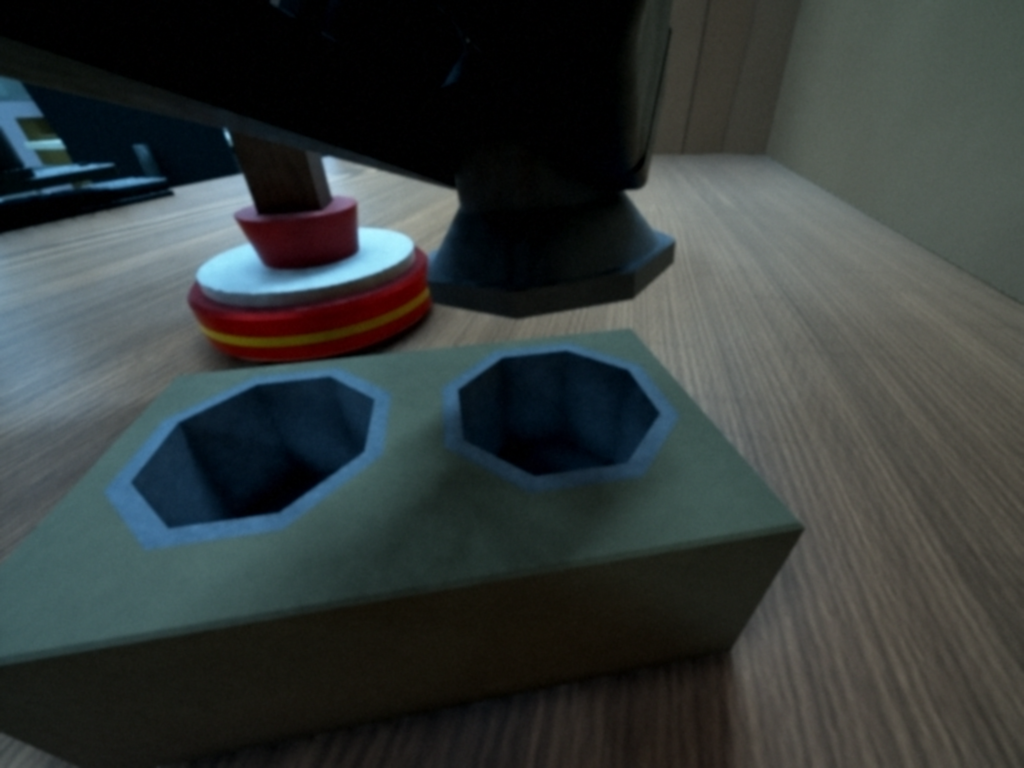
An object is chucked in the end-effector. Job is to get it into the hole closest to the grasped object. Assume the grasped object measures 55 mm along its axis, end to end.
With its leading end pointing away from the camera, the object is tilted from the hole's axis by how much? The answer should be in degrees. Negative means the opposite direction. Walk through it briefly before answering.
If it were straight, the object would be seen about 71° from end-on
It's seen about 73° from end-on
Its top leans 73 - 71 = 2° away from the camera, so its leading end points toward the camera
Final answer: -2
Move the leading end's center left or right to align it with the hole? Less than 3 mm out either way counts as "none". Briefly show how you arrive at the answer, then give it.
Leading end at (544, 270), hole at (553, 400)
Gap along the axis ≈ 26.8 mm
Pushed straight in, it lands at (542, 399)
Its miss has a component of 11.4 px left
Scale that way ≈ 4.97 px/mm
Offset = 11.4 / 4.97 = 2.3 mm
Final answer: none
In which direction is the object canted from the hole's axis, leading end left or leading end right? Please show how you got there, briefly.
Leading end at (544, 270)
20 mm back along its center line: (533, 128)
If it were straight, that would be at (546, 127)
The difference has a component of 12.9 px left
At about 7.25 px/mm, that's 12.9 / 7.25 = 1.8 mm
Its top leans asin(1.8 / 20) = 5° that way, so its leading end points right
Final answer: Right
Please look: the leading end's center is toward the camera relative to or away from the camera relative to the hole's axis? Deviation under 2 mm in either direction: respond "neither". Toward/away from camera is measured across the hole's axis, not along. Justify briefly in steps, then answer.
Leading end at (544, 270), hole at (553, 400)
Gap along the axis ≈ 26.8 mm
Pushed straight in, it lands at (542, 399)
Its miss has a component of 1.0 px away from the camera
Scale that way ≈ 2.99 px/mm
Offset = 1.0 / 2.99 = 0.3 mm
Final answer: neither
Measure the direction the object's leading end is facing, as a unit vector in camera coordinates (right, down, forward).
[0.12, 0.84, 0.53]
